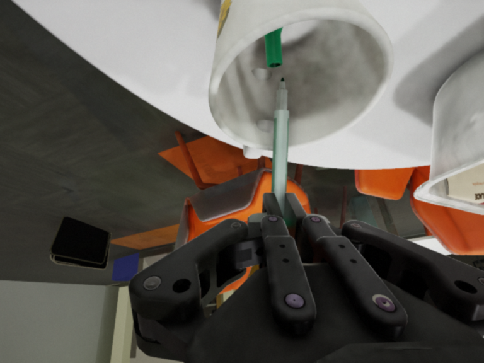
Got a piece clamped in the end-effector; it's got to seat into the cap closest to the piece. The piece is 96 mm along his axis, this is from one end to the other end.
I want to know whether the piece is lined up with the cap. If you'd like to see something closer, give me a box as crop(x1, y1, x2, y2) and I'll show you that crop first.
crop(210, 30, 310, 130)
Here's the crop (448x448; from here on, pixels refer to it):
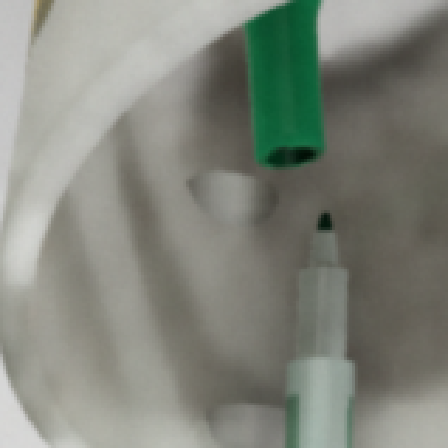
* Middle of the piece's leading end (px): [325, 211]
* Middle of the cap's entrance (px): [290, 157]
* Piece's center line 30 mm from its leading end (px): [318, 423]
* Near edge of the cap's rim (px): [289, 148]
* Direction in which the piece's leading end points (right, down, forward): [0.02, -1.00, -0.09]
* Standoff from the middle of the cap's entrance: 8 mm
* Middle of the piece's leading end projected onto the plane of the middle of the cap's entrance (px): [321, 152]
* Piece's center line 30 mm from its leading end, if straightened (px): [340, 423]
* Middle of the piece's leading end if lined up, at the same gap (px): [294, 216]
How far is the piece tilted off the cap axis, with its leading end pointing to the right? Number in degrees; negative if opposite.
6
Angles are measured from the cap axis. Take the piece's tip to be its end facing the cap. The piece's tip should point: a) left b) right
a
